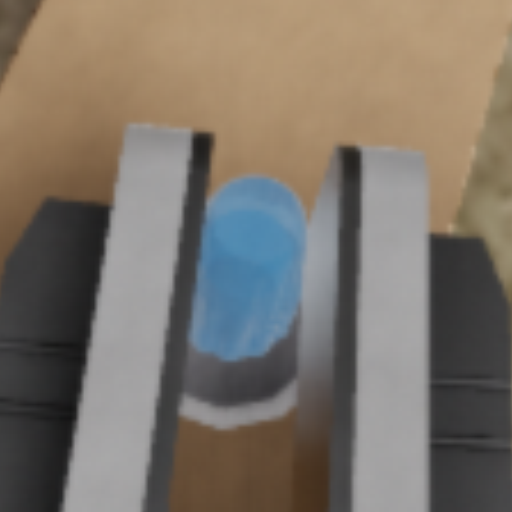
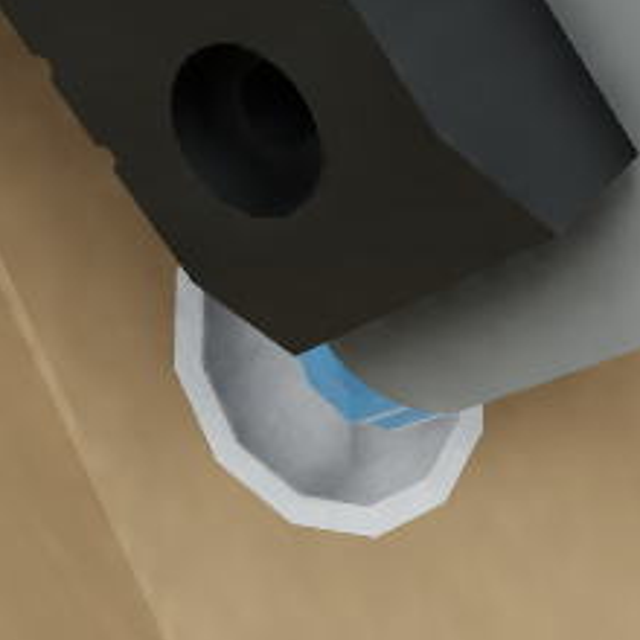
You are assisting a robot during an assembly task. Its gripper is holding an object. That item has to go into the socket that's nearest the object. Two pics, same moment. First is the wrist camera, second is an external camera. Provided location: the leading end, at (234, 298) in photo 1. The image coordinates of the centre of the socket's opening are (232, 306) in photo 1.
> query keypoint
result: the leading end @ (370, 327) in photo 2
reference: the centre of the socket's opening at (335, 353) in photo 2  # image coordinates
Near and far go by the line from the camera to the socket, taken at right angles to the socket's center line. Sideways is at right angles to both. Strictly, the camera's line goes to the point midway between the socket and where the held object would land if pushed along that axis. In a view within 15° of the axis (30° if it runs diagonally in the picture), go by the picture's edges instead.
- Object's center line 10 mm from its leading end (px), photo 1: (247, 253)
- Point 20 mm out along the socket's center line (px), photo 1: (253, 232)
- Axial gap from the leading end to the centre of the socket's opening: 3.3 mm
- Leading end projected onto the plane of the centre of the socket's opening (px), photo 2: (333, 348)
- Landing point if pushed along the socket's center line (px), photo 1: (231, 309)

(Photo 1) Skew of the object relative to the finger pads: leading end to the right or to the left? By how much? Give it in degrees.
0.3 degrees left

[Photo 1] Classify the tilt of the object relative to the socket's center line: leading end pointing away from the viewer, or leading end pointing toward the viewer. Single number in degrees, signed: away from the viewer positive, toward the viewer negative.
-4.5
